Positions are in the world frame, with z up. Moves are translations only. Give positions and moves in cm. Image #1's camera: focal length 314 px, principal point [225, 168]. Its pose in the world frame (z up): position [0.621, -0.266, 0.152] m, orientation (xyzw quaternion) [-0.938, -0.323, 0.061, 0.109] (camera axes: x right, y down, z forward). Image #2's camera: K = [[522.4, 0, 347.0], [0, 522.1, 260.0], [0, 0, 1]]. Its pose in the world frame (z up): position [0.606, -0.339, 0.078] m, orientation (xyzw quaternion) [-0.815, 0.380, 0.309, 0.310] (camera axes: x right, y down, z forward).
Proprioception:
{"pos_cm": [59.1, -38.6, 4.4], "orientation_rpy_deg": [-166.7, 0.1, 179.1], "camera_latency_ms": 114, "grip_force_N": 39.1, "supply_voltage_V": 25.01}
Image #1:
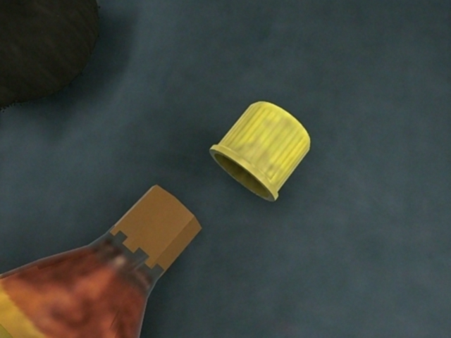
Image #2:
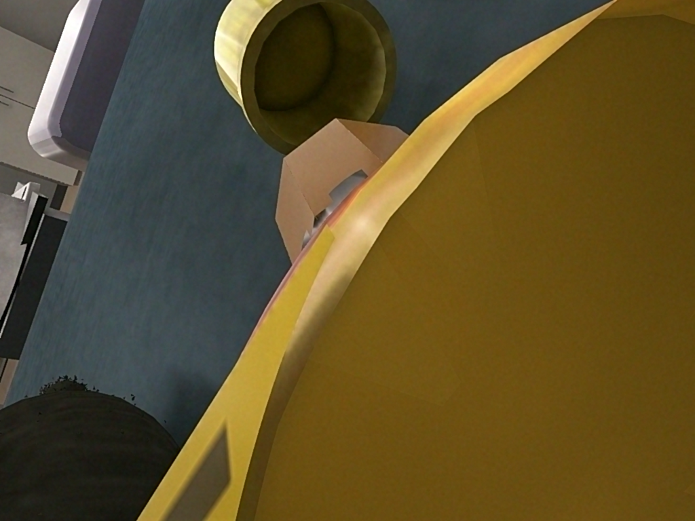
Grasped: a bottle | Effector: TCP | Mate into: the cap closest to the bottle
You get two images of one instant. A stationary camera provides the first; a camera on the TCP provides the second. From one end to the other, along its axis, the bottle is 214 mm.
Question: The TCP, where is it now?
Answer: [59.1, -38.6, 4.4]
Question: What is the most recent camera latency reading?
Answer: 114 ms
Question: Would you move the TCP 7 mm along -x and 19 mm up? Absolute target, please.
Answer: [58.4, -38.6, 6.3]
